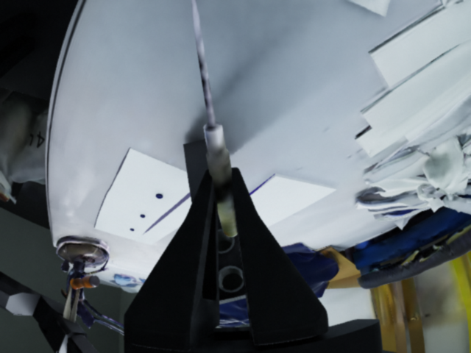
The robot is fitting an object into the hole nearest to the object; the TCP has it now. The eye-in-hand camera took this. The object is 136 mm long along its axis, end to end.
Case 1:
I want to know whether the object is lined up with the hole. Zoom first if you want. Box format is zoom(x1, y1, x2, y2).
zoom(170, 160, 270, 260)
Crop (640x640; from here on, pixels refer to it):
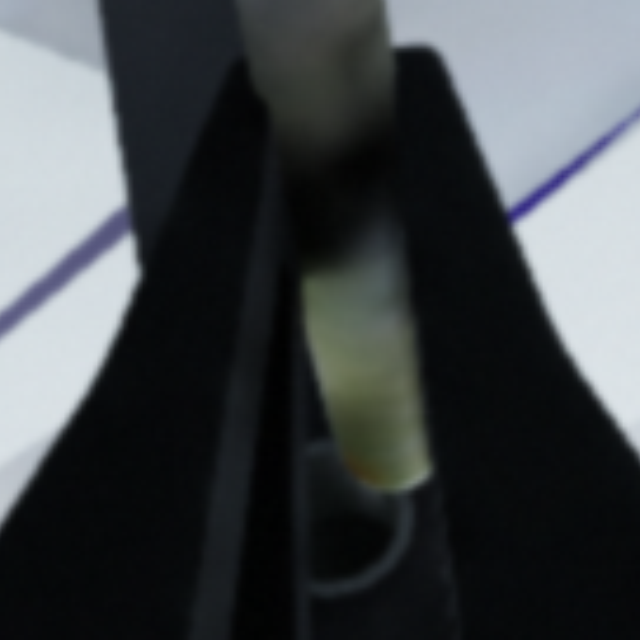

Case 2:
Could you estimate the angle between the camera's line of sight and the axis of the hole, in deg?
19.6

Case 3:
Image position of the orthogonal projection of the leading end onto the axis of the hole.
(325, 512)

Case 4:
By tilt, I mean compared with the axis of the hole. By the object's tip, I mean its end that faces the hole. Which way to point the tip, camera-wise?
Away from the camera.

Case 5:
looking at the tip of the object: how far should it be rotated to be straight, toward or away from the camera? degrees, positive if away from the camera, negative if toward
+6.1°

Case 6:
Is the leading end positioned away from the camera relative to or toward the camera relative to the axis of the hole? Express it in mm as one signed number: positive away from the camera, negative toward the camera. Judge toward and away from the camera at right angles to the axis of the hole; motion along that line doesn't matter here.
+4

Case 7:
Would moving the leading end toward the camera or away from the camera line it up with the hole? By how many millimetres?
4 mm toward

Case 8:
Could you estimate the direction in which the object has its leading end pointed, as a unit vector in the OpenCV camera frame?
[0.07, 0.66, 0.74]

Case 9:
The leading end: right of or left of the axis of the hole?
right

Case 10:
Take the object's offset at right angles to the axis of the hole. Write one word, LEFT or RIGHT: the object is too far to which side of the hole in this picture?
RIGHT

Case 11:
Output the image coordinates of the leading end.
(394, 460)

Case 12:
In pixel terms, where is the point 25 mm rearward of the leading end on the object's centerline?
(371, 338)

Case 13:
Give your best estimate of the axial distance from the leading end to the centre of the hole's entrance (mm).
1

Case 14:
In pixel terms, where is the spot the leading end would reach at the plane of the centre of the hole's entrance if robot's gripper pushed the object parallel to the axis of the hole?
(394, 464)
